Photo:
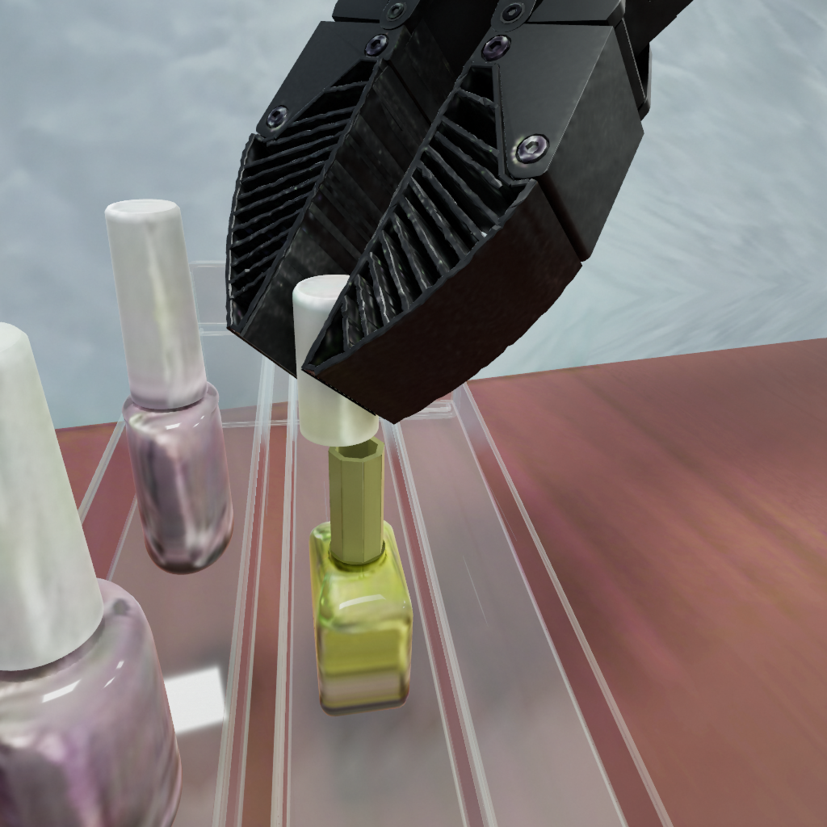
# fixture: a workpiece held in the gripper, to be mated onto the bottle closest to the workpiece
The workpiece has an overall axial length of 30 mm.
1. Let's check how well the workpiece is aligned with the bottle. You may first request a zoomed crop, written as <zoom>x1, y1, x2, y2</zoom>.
<zoom>180, 260, 430, 510</zoom>
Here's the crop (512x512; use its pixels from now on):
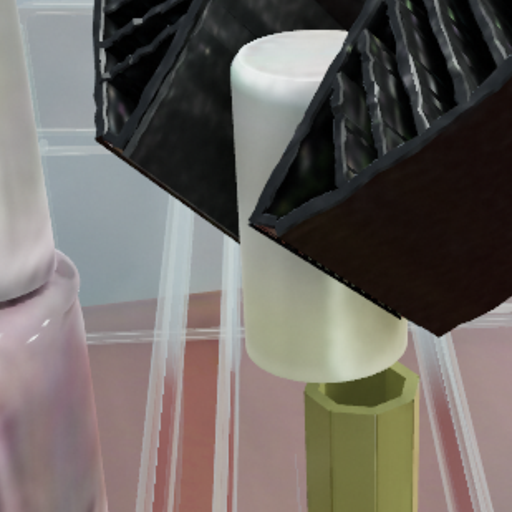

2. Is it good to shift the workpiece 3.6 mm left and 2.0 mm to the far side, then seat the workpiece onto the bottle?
No. That move goes the wrong way. Shift the workpiece 3.6 mm right and 2.0 mm to the far side. Then push it straight on.
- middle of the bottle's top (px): [362, 384]
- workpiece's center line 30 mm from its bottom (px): [318, 54]
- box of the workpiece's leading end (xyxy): [246, 302, 407, 383]
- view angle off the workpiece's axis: 60°
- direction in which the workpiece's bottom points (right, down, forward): [-0.02, 0.88, 0.48]

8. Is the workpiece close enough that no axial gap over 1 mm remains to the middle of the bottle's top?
no
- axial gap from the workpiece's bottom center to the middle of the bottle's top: 6.3 mm
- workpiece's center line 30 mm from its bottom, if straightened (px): [321, 54]
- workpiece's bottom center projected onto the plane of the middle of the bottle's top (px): [328, 394]
